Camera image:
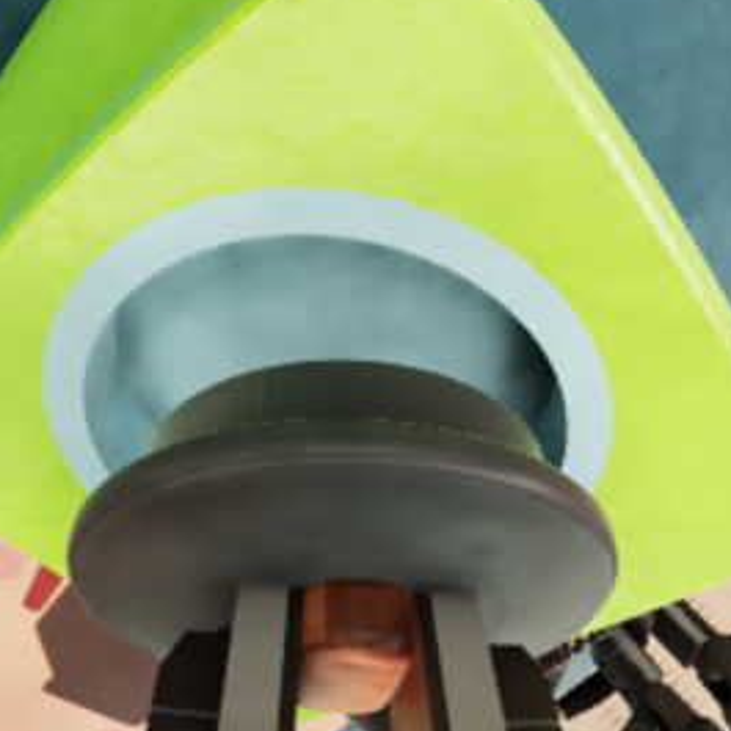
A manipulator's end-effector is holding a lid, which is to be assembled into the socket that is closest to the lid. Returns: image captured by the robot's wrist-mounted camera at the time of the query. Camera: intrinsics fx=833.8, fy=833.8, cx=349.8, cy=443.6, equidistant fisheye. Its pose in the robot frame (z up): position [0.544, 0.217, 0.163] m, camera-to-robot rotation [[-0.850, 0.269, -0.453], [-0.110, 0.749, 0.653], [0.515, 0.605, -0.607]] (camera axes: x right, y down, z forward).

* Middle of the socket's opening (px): (320,446)
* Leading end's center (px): (343,489)
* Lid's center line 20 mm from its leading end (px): (341,642)
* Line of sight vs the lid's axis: 58°
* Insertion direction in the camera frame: [0.08, -0.71, 0.69]
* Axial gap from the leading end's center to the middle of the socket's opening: 7.0 mm
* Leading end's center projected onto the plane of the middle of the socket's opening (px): (348,448)
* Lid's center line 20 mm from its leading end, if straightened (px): (326,629)
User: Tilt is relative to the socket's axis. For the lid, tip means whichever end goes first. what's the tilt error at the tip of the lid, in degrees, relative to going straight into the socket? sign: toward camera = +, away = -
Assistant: +8°
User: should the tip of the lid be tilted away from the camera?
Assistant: yes
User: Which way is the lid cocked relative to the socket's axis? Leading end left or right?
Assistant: Left
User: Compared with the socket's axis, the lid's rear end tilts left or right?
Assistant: Right
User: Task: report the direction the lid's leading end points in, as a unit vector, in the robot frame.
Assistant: [-0.49, -0.24, -0.84]
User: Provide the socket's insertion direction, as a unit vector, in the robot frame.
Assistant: [-0.58, -0.09, -0.81]
